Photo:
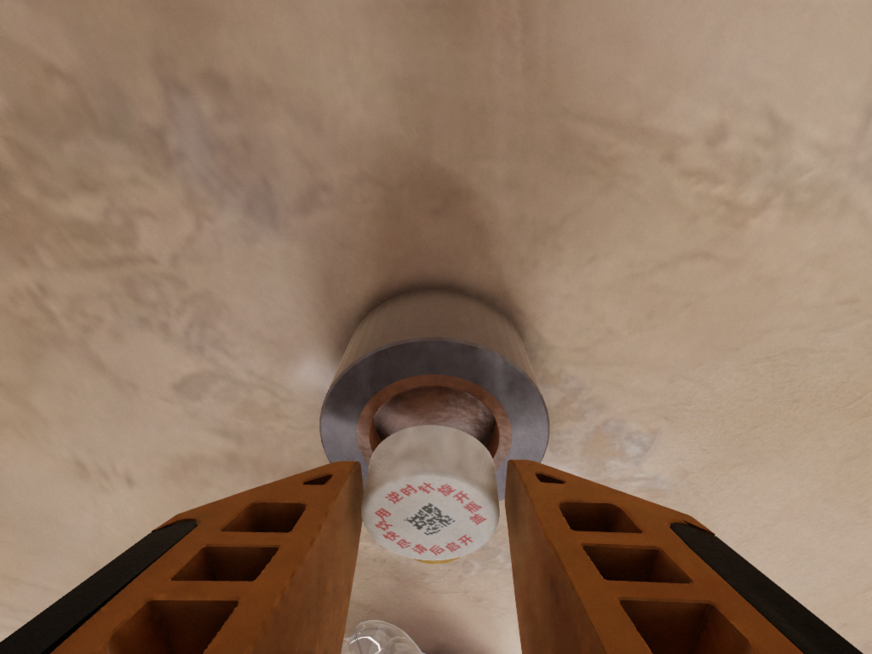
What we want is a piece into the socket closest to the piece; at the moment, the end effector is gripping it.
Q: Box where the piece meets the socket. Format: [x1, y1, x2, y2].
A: [340, 330, 560, 550]
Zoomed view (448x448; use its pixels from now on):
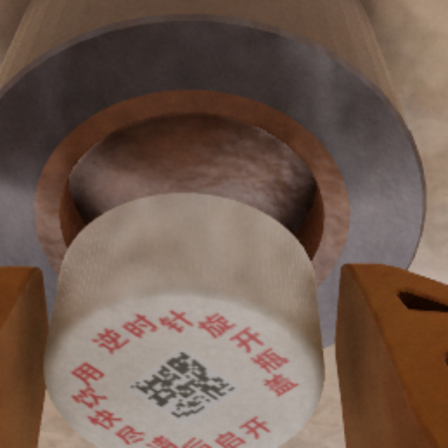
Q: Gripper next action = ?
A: Move the piece 1.6 mm closer to the camera. Then guide it straight in.
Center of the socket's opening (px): (191, 222)
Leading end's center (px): (187, 290)
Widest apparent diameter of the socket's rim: 265 px
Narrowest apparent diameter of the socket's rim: 204 px
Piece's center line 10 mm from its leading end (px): (184, 363)
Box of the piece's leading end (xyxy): [59, 192, 314, 374]
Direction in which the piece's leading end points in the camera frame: [0.03, -0.47, 0.88]
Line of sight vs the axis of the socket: 42°
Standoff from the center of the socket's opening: 9.7 mm
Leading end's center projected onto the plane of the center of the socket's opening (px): (189, 232)
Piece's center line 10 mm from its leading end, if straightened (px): (185, 362)
